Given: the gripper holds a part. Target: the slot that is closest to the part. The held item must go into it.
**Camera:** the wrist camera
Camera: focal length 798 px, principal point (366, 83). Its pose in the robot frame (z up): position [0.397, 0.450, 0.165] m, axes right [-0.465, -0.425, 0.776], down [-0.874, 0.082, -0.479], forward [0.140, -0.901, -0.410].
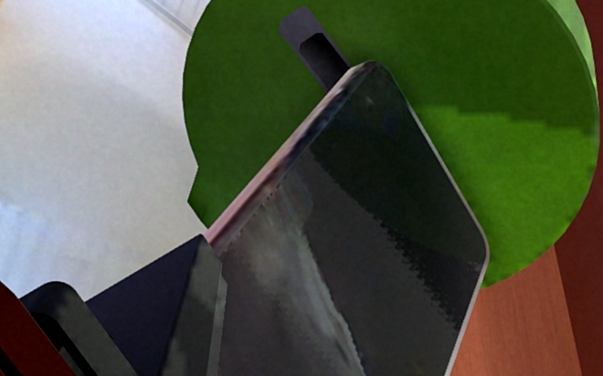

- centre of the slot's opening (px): (379, 132)
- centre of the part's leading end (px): (427, 156)
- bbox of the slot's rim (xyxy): [295, 30, 460, 225]
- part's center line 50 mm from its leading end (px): (374, 251)
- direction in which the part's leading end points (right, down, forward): [0.34, -0.42, 0.84]
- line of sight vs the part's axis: 35 deg
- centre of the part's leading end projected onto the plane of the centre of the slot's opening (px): (429, 148)
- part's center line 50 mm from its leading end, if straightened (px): (399, 252)
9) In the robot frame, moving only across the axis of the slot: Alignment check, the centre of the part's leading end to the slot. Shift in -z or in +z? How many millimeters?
-z, 10.3 mm
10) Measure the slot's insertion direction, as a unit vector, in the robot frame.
[0.39, -0.92, 0.00]
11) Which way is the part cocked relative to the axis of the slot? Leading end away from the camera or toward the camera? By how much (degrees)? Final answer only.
toward, 3 deg
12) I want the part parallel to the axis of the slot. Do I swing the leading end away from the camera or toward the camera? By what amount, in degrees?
away, 3 deg
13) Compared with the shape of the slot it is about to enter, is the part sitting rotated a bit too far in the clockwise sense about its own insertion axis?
Yes
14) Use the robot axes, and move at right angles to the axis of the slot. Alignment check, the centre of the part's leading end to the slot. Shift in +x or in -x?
+x
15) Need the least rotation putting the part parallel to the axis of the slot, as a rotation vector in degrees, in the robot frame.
[6, 3, 4]
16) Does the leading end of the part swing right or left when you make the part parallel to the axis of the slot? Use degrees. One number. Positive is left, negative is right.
7
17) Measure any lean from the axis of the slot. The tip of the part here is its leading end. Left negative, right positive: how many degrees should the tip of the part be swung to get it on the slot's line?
-7°
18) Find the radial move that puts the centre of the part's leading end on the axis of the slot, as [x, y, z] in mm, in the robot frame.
[12.2, 5.1, -10.3]
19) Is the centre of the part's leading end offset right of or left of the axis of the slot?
right
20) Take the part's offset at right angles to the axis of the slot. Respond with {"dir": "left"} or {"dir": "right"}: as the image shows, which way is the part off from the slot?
{"dir": "right"}
